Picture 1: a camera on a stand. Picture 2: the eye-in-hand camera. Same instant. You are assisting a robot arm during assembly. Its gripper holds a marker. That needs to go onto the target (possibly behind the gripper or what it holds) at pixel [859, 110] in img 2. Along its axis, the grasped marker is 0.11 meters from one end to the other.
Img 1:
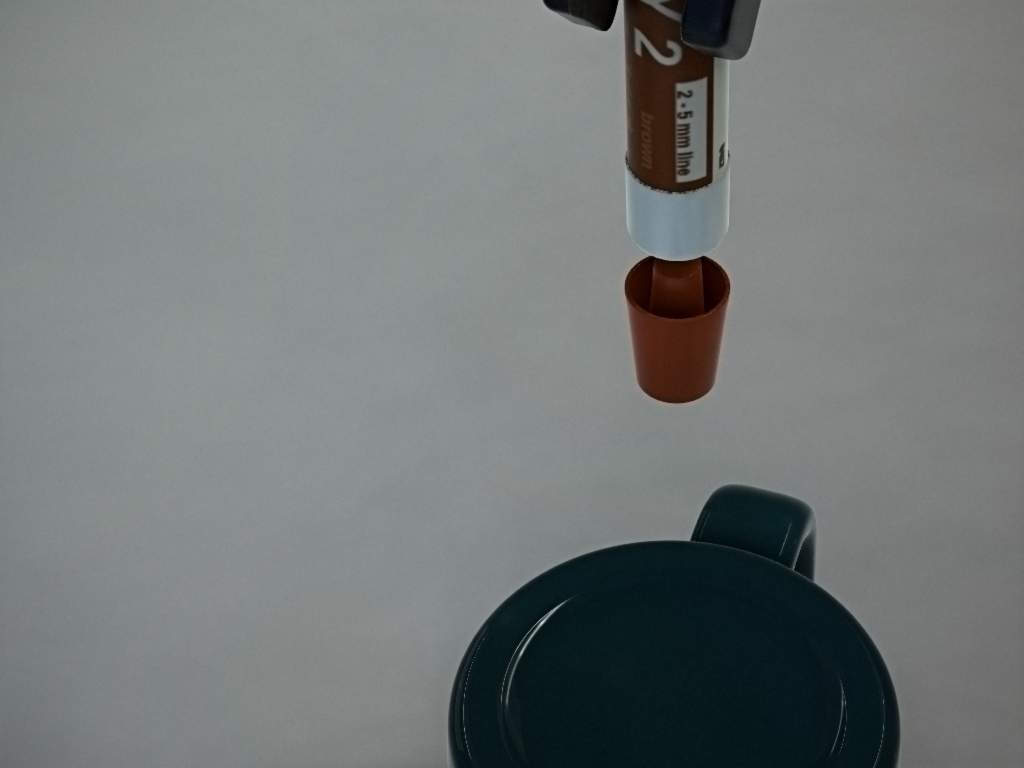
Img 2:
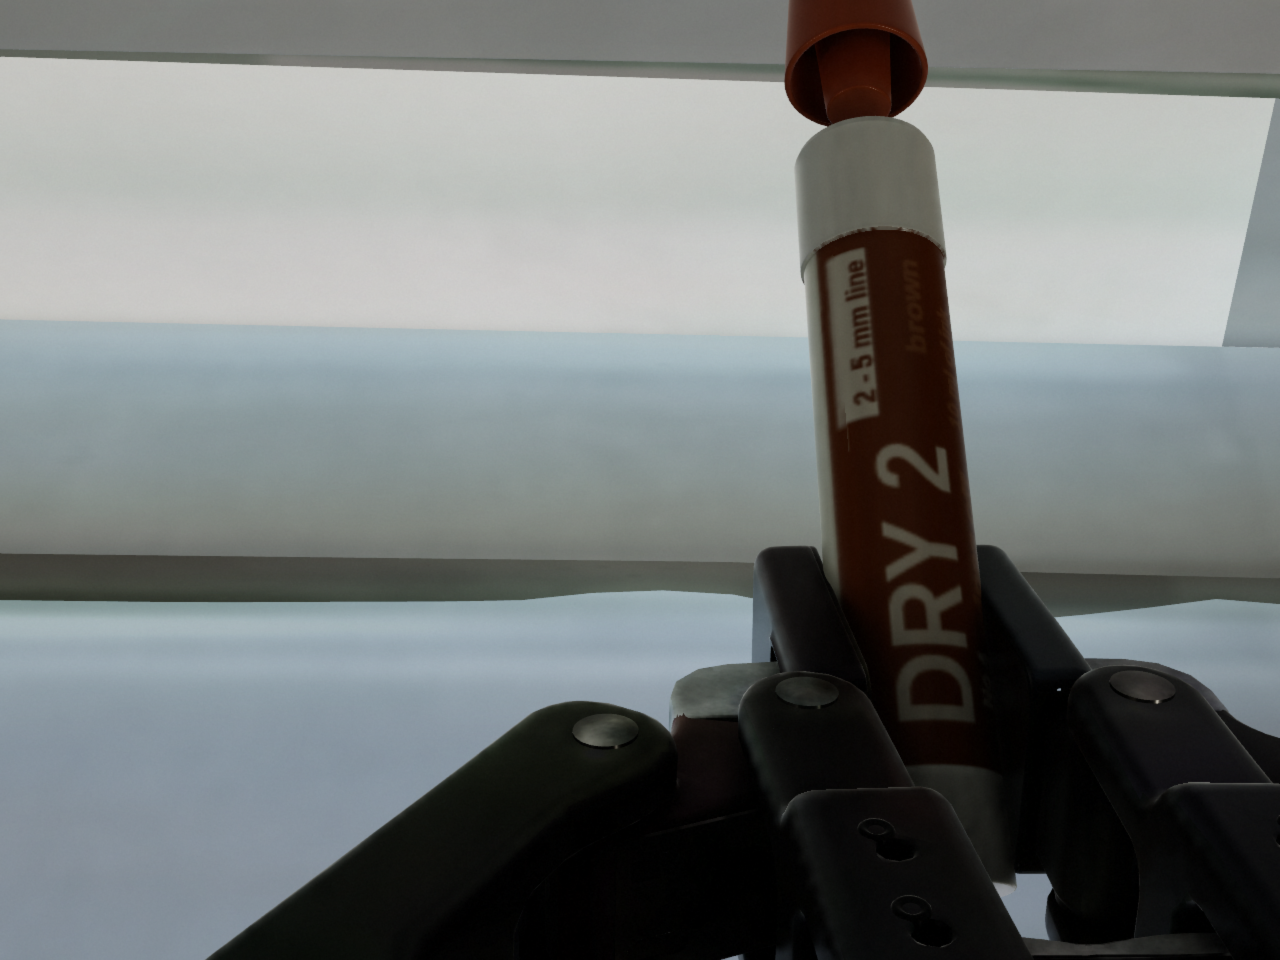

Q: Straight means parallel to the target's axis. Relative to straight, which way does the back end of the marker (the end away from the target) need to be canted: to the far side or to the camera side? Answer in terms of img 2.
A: Camera side
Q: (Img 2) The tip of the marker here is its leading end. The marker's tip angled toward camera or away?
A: toward
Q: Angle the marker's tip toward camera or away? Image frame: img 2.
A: away
